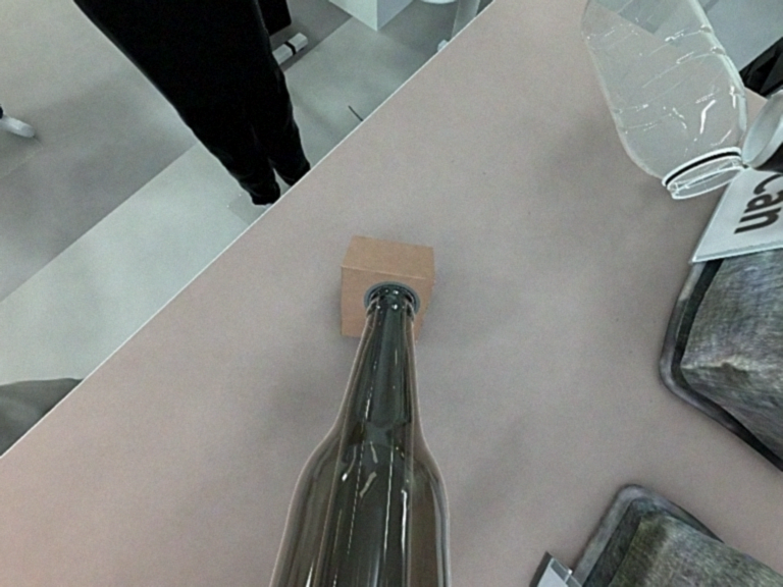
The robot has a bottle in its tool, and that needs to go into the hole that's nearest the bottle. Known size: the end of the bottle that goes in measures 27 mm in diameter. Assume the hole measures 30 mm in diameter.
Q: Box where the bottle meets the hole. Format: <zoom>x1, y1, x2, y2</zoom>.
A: <zoom>280, 190, 590, 500</zoom>
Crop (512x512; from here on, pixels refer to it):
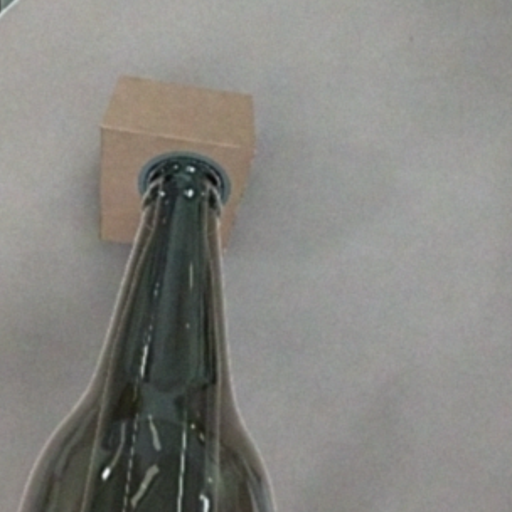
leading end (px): (184, 182)
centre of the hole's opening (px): (183, 187)
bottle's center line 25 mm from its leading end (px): (178, 241)
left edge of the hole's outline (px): (143, 183)
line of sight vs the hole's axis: 43 degrees
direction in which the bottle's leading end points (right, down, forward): [0.08, -0.72, 0.69]
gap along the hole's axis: 0.0044 m
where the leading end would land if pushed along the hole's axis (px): (185, 174)
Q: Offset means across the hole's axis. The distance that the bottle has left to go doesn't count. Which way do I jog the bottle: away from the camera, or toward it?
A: away
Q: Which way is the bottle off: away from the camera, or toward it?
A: toward
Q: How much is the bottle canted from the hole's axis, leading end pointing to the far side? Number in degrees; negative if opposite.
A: -5
